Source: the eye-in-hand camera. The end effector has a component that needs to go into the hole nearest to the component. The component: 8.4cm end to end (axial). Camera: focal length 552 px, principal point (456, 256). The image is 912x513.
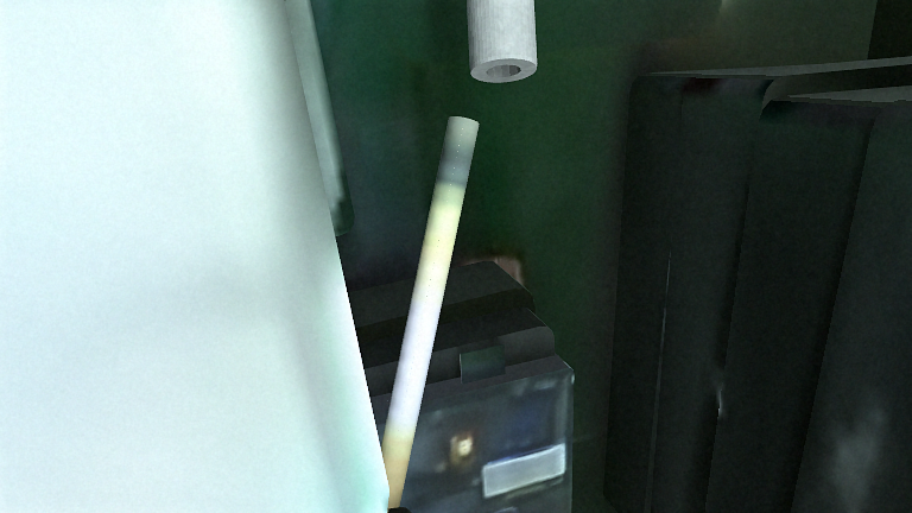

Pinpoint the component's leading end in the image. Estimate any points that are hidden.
(464, 120)

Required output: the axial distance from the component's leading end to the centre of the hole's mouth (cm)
0.88 cm

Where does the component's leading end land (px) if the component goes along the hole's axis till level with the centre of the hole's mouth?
(461, 64)

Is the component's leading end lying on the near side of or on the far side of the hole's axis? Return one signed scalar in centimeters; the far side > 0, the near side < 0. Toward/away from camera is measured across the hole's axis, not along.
-0.44

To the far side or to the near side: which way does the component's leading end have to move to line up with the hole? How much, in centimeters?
far side, 0.44 cm

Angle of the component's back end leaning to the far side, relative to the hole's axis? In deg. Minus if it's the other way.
2

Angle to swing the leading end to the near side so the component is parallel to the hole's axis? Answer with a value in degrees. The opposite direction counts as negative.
-2

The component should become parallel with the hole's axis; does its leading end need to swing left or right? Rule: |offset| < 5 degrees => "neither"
left

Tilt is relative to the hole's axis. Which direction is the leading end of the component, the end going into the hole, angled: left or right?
right

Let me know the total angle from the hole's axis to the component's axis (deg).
15 degrees
